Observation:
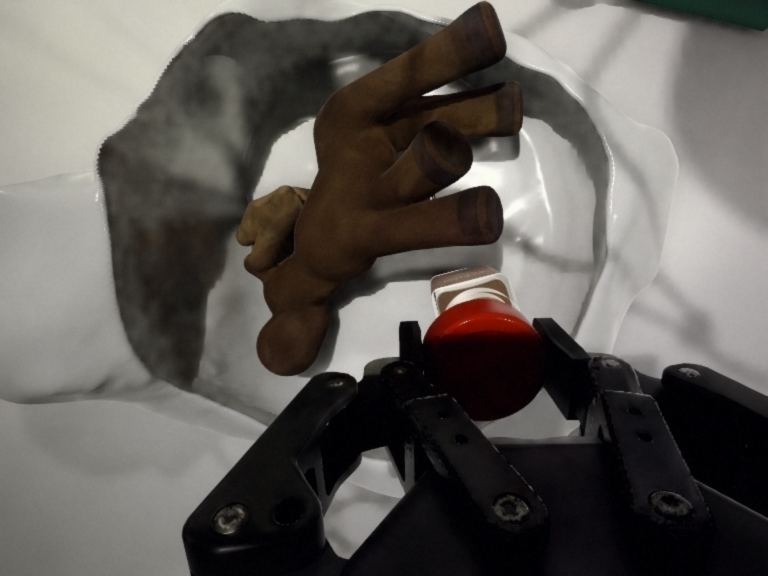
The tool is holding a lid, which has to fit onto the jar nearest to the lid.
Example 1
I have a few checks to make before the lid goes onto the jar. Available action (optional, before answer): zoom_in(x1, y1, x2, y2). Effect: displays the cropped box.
zoom_in(400, 270, 600, 470)
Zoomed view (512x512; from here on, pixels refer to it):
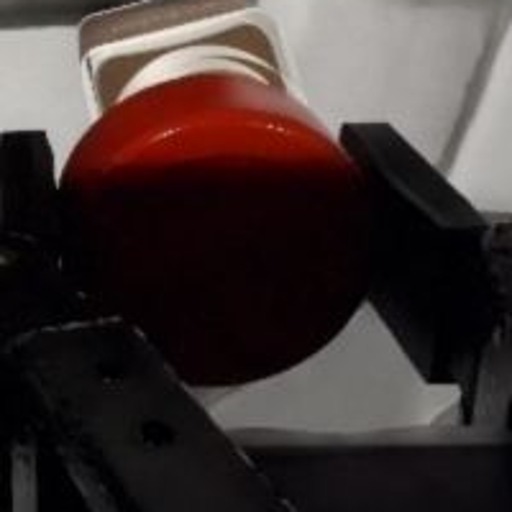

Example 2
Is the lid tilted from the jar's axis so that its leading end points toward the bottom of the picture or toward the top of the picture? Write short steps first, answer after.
Leading end at [200, 209]
10 mm back along its center line: [214, 241]
If it were straight, that would be at [208, 228]
The difference has a component of 13.2 px toward the bottom of the picture
At about 6.82 px/mm, that's 13.2 / 6.82 = 1.9 mm
Its tail end leans asin(1.9 / 10) = 11° that way, so its leading end points toward the top of the picture
Answer: up

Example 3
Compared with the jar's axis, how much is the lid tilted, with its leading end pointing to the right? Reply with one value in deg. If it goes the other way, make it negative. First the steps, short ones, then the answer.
Leading end at [200, 209]
10 mm back along its center line: [214, 241]
If it were straight, that would be at [208, 228]
The difference has a component of 6.3 px to the right
At about 7.16 px/mm, that's 6.3 / 7.16 = 0.9 mm
Its tail end leans asin(0.9 / 10) = 5° that way, so its leading end points to the left
Answer: -5

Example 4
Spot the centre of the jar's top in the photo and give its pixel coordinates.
[215, 157]

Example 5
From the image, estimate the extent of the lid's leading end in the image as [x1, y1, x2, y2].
[54, 72, 347, 334]

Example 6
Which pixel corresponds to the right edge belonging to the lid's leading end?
[348, 207]

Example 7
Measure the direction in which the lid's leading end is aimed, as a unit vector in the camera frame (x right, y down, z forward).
[0.02, -0.31, 0.95]

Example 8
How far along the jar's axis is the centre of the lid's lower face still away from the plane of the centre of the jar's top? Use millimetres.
Unclear from nearly end-on: probably 30 to 52 mm. A look from the side would settle it.
